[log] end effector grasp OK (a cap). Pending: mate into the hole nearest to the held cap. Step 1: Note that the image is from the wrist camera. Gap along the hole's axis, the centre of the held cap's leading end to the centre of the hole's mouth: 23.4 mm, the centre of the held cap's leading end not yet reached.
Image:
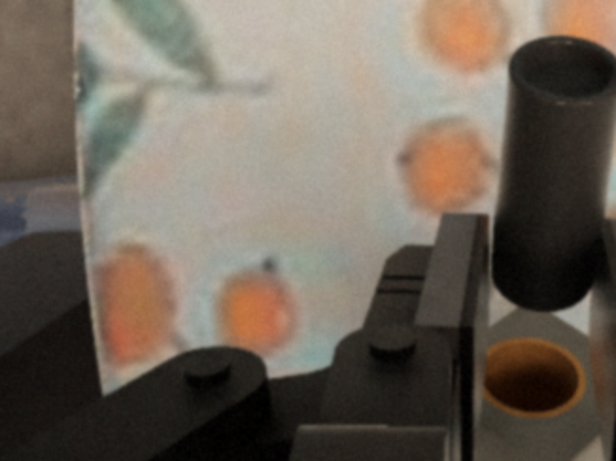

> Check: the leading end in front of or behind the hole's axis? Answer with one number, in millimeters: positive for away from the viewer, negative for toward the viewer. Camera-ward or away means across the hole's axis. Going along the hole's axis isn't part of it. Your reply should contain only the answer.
-2.0

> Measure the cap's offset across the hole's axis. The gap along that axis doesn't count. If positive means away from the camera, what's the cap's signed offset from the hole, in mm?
-2.0 mm

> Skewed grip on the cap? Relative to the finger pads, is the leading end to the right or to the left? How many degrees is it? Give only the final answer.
2° left

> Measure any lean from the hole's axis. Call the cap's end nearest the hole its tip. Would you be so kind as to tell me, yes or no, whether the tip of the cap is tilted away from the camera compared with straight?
Yes

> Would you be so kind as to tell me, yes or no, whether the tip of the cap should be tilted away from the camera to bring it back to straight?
No

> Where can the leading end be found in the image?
(542, 272)

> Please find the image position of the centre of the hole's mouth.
(530, 376)

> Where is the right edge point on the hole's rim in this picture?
(578, 382)

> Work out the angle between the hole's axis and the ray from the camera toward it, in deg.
45

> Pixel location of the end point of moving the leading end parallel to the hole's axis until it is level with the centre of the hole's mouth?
(527, 384)

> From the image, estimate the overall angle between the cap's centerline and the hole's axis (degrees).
10
